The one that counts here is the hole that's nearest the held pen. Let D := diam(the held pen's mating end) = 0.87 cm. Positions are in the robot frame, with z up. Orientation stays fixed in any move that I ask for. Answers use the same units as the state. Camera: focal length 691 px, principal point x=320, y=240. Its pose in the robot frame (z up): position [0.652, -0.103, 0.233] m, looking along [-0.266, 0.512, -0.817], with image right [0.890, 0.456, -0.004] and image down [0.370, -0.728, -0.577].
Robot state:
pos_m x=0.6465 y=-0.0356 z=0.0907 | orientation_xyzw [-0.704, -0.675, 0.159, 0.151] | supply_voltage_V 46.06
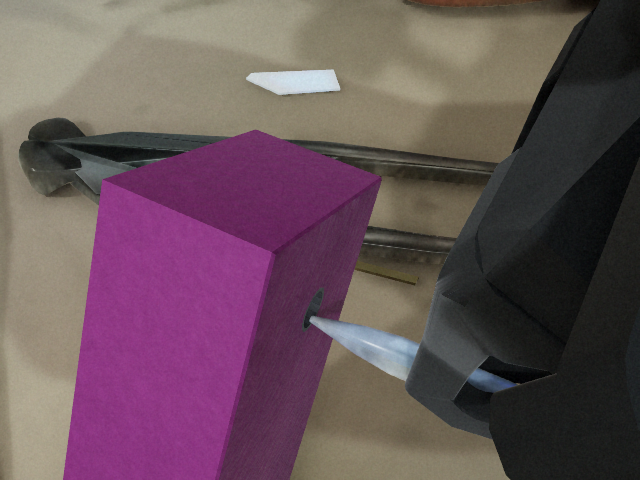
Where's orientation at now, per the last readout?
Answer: [-0.704, -0.675, 0.159, 0.151]

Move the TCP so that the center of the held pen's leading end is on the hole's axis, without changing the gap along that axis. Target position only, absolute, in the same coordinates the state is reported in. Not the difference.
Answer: x=0.6465 y=-0.0338 z=0.0918
